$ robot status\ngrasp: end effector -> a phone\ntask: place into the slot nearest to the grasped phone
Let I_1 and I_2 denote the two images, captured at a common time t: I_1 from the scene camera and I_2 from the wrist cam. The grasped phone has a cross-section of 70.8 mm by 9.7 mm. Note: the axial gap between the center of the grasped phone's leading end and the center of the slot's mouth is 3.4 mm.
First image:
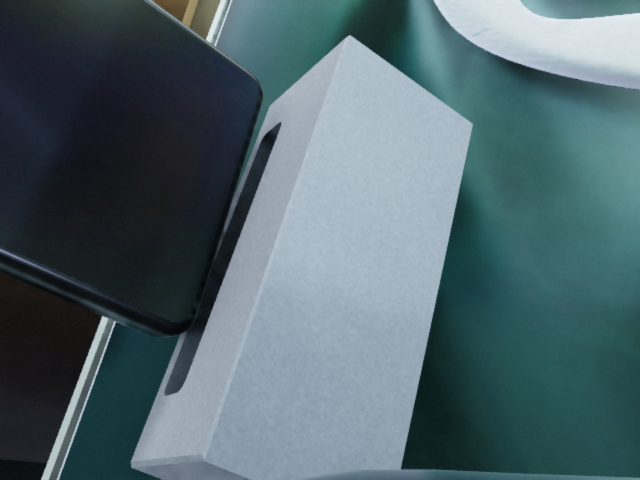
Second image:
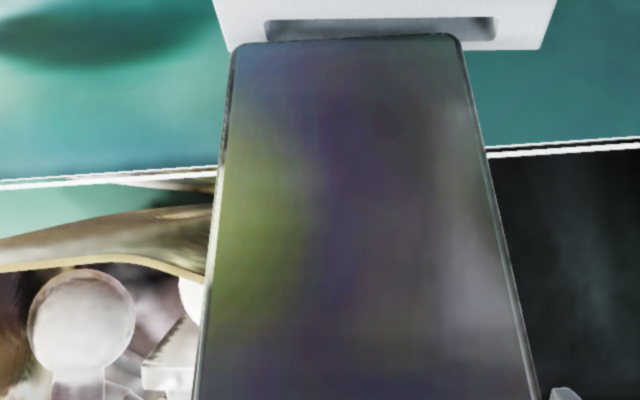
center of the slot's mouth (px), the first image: [227, 247]
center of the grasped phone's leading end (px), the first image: [223, 206]
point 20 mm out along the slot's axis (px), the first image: [150, 205]
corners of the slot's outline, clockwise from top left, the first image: [262, 136], [283, 118], [181, 391], [162, 397]
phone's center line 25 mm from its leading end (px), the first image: [134, 154]
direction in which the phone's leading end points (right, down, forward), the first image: [0.72, 0.44, 0.54]
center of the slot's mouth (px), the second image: [379, 30]
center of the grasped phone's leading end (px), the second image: [344, 46]
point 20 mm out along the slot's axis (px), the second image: [378, 82]
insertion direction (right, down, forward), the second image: [0.05, -0.89, 0.45]
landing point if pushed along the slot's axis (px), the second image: [344, 38]
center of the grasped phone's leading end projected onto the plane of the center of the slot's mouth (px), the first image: [235, 213]
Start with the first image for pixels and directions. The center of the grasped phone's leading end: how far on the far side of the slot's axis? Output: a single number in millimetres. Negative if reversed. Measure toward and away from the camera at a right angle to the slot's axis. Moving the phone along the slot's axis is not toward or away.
8.0
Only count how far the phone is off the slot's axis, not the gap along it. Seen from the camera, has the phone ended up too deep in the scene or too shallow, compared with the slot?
Too deep
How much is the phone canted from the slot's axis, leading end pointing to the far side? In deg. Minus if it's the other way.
10
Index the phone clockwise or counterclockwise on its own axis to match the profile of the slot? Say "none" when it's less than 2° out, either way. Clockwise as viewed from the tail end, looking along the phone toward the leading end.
none
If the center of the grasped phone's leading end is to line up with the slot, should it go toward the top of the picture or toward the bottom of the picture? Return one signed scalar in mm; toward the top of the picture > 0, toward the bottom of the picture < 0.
-8.0
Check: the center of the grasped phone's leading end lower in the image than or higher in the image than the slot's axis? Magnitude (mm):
8.0 mm higher
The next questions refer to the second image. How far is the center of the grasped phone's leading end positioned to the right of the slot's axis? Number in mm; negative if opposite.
-10.7
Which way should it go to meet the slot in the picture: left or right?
Right
